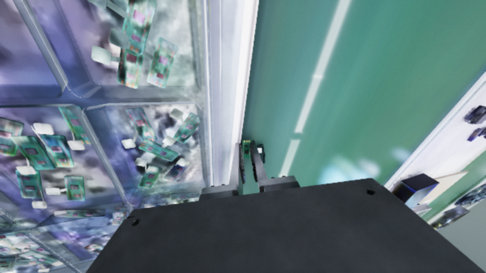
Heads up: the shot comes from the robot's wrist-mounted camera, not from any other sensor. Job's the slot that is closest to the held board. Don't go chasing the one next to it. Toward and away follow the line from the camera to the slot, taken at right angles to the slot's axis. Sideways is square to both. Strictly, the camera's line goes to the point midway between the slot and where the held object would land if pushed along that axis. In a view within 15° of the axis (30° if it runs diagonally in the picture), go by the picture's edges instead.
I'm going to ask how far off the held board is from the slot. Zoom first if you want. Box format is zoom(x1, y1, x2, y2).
zoom(210, 100, 310, 200)
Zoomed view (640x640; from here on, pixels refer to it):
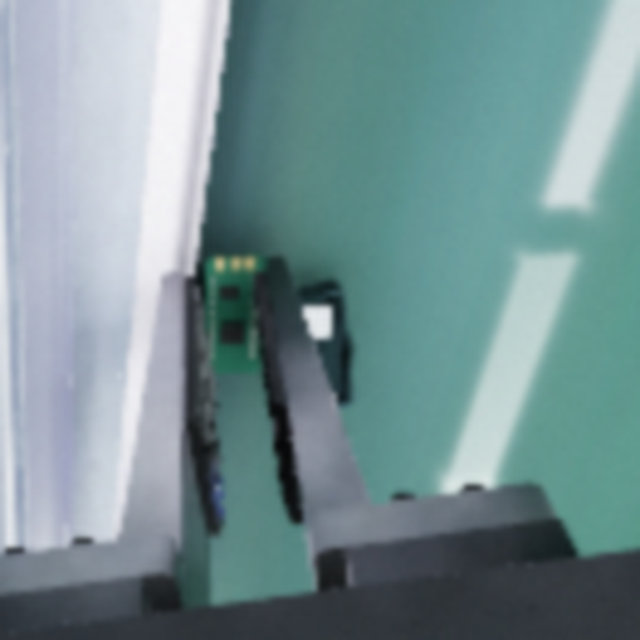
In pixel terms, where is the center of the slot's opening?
(315, 359)
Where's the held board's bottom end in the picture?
(233, 314)
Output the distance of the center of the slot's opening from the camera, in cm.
20.3 cm
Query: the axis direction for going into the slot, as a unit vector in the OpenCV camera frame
[-0.28, -0.53, 0.80]
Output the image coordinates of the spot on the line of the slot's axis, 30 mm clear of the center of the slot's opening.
(376, 464)
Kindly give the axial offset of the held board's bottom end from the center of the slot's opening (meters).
0.002 m
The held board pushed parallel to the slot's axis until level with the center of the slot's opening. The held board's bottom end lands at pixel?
(230, 308)
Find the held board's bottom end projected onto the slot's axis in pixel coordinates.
(318, 365)
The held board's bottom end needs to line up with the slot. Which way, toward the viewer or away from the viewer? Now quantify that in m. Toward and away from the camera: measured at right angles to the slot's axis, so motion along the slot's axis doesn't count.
Away, 0.023 m
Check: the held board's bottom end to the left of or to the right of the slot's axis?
Left
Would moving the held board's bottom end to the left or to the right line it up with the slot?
Right
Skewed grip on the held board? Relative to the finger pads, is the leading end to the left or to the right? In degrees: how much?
Can't tell exactly from this view: probably between 9° left and 60° right. I'd look again from closer, or from another side.
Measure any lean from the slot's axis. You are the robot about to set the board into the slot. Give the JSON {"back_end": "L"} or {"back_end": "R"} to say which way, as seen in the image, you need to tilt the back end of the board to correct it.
{"back_end": "R"}
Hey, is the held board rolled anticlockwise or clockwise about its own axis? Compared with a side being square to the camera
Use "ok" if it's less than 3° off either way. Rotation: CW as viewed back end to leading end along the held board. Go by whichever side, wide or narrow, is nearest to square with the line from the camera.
Clockwise
